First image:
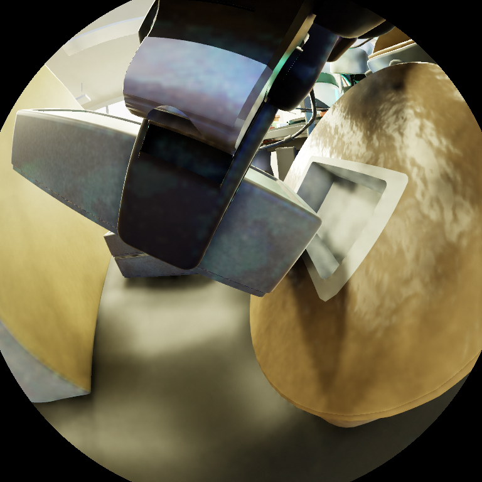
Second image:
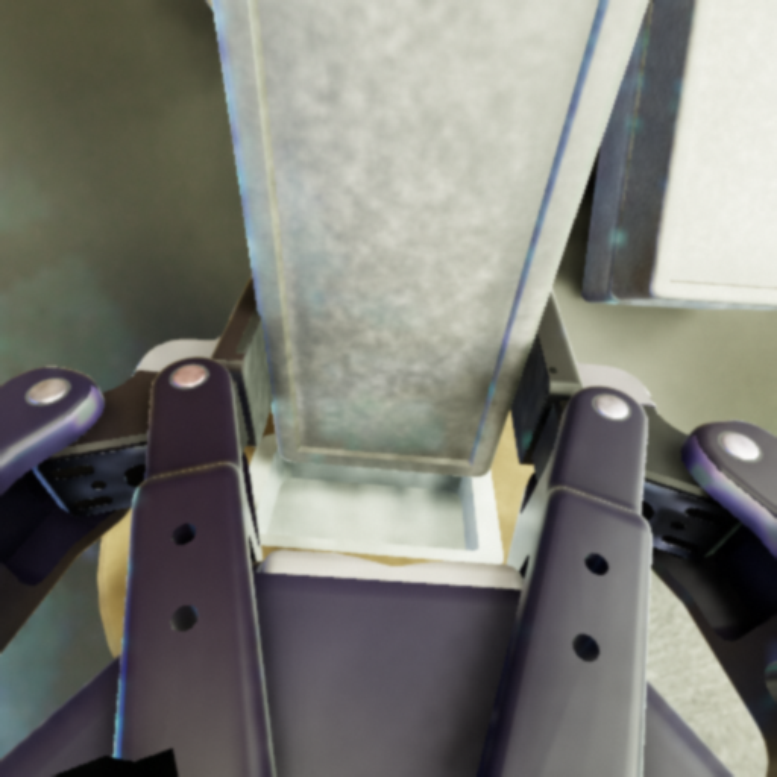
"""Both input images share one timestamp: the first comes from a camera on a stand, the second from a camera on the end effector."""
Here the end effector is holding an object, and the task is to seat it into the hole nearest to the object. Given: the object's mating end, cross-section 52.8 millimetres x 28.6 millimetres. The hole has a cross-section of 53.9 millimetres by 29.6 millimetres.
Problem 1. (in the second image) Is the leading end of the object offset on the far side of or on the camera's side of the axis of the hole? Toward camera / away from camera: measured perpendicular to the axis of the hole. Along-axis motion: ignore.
Far side
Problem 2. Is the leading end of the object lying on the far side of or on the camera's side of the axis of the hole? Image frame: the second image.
Far side
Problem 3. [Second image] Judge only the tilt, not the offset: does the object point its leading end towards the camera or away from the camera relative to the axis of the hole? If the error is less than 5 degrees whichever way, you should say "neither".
neither
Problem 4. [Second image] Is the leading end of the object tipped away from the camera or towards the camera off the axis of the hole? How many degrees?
Away, 4 degrees
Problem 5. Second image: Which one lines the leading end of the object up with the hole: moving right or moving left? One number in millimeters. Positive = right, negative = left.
-3.2
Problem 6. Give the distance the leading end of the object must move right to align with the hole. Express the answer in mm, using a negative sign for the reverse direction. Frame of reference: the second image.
-3.2
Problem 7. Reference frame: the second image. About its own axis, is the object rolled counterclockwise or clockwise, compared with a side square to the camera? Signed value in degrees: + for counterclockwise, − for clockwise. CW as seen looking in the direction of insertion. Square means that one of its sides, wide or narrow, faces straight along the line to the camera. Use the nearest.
0
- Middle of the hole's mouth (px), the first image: (319, 202)
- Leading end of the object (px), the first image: (280, 227)
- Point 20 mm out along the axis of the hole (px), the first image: (268, 178)
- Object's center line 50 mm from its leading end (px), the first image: (158, 171)
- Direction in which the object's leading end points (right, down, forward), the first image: [0.90, 0.40, 0.18]
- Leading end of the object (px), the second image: (386, 430)
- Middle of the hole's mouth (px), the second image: (369, 491)
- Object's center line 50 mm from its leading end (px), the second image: (400, 265)
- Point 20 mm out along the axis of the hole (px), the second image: (373, 436)
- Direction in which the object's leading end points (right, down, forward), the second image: [-0.06, 0.72, 0.69]
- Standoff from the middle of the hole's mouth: 7.5 mm
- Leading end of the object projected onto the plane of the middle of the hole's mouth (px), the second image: (384, 449)
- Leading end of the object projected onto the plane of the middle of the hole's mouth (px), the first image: (297, 234)
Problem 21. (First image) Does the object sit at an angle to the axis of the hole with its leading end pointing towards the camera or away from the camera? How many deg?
Away, 1 degree
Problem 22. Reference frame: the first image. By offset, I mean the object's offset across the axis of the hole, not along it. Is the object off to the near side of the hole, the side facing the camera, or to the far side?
far
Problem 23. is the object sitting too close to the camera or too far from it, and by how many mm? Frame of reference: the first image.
too far from the camera, 6.0 mm
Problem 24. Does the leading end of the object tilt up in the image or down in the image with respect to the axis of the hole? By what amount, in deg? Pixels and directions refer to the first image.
Down, 4 degrees
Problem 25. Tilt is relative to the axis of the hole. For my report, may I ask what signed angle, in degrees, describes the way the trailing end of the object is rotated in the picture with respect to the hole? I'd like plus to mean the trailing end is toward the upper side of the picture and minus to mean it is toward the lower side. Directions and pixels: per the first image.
+4°
